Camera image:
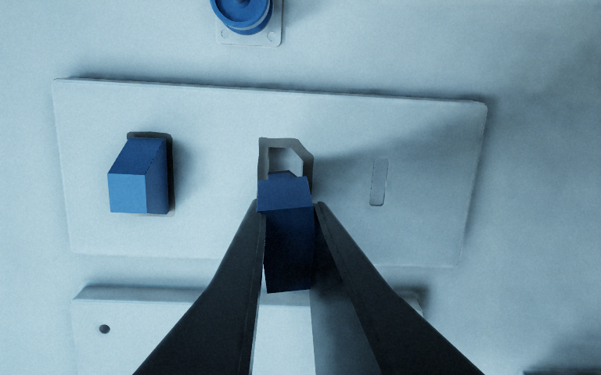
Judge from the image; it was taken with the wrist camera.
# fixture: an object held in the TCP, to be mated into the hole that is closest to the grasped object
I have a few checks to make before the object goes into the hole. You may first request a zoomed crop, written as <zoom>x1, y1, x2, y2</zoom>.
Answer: <zoom>210, 110, 370, 270</zoom>
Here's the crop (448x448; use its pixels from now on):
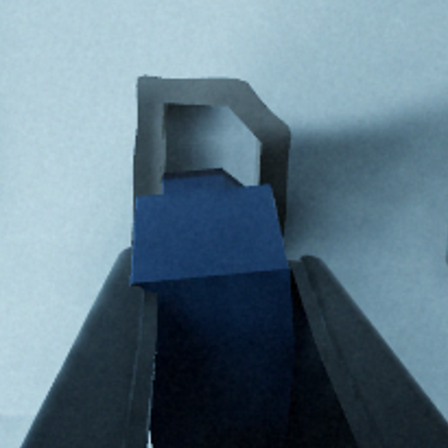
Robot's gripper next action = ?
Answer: Swing the object's tail end 2 deg left and 7 deg towards the camera, pivoting on its leading end. Move the object 4.2 mm towards the camera. Then guide it straight in.
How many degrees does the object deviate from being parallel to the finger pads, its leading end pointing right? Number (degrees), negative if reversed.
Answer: 0
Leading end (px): (210, 247)
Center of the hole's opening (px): (209, 195)
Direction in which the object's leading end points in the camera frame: [-0.07, -0.41, 0.91]
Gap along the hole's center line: 4.0 mm
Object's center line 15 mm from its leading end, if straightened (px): (209, 301)
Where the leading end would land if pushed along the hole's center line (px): (210, 234)
